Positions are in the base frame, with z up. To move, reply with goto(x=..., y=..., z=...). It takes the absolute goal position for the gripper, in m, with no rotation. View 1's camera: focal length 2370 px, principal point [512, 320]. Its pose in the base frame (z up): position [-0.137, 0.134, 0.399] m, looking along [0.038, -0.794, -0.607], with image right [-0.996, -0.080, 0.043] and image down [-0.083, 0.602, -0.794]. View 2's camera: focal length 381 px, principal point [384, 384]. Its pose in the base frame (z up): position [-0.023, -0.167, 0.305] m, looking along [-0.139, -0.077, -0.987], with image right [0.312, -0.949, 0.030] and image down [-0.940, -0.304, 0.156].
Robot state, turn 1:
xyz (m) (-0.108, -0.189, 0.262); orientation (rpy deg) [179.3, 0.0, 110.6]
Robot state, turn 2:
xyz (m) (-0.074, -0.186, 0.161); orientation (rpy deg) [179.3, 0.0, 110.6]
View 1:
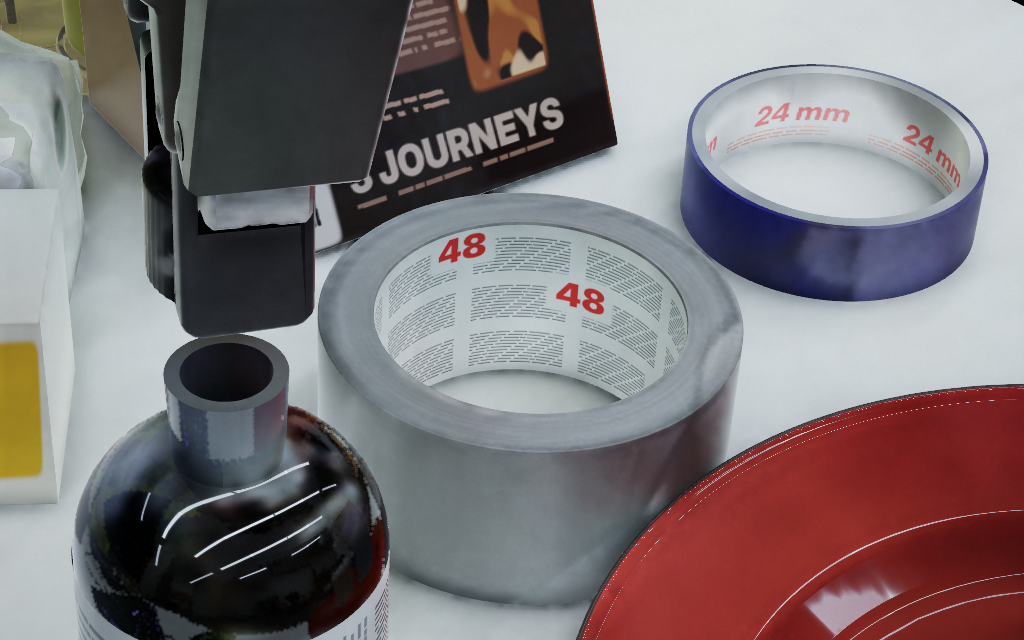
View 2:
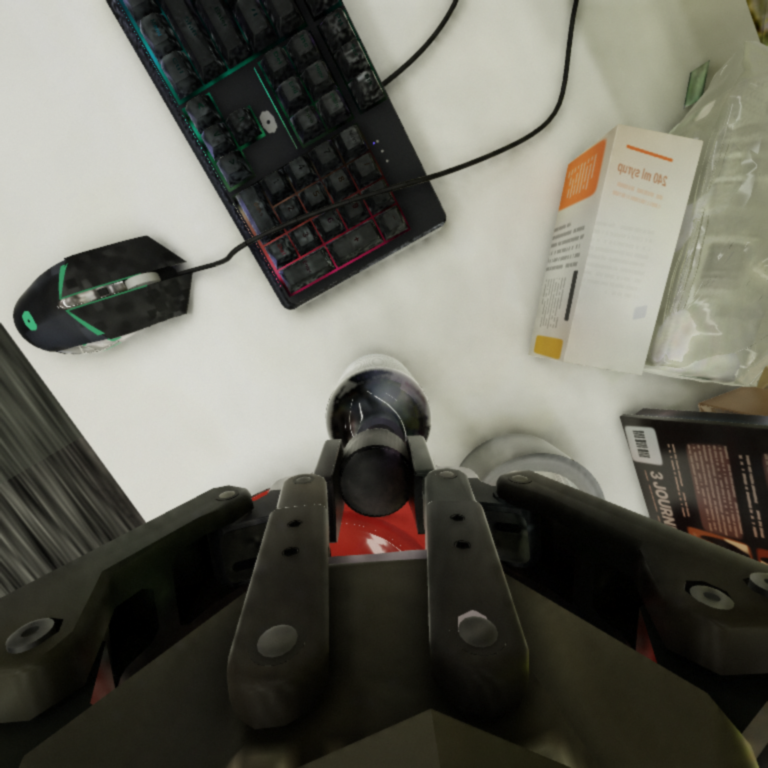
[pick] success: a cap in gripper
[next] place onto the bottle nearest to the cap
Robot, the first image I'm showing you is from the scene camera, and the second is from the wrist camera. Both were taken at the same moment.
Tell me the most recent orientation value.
[179.3, 0.0, 110.6]
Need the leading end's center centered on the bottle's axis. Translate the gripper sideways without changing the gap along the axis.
goto(x=-0.073, y=-0.188, z=0.161)
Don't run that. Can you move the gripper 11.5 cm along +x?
goto(x=0.041, y=-0.186, z=0.161)
